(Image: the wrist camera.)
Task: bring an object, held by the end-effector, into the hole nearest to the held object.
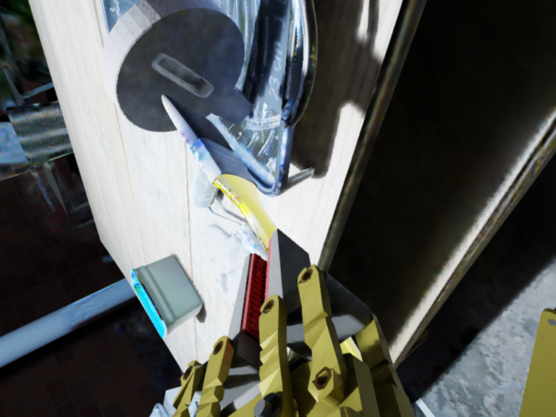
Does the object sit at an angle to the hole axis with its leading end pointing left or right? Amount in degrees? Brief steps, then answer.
Leading end at (186, 109)
50 mm back along its center line: (222, 164)
If it were straight, that would be at (227, 161)
The difference has a component of 5.2 px left
At about 1.61 px/mm, that's 5.2 / 1.61 = 3.2 mm
Its rear end leans asin(3.2 / 50) = 4° that way, so its leading end points right
Answer: 4° right
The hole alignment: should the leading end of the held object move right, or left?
right
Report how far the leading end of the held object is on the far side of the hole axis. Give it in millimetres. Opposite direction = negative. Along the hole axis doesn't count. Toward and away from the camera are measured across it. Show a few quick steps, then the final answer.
Leading end at (186, 109), hole at (185, 77)
Gap along the axis ≈ 14.8 mm
Pushed straight in, it lands at (175, 95)
Its miss has a component of 7.2 px away from the camera
Scale that way ≈ 1.07 px/mm
Offset = 7.2 / 1.07 = 6.7 mm
Answer: +6.7
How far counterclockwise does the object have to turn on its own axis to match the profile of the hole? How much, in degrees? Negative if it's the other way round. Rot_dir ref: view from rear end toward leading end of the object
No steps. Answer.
+2
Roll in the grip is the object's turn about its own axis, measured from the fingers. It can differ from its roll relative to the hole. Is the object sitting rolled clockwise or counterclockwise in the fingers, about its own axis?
clockwise
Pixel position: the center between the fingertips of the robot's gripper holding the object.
(276, 259)
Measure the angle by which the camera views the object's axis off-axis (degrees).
51
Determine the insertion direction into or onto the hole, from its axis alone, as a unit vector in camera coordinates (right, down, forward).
[-0.58, -0.73, 0.35]
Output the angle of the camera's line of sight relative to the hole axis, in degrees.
48
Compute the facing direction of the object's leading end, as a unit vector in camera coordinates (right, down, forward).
[-0.53, -0.77, 0.35]
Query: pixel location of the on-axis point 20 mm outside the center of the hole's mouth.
(201, 97)
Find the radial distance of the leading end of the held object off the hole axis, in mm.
14.3
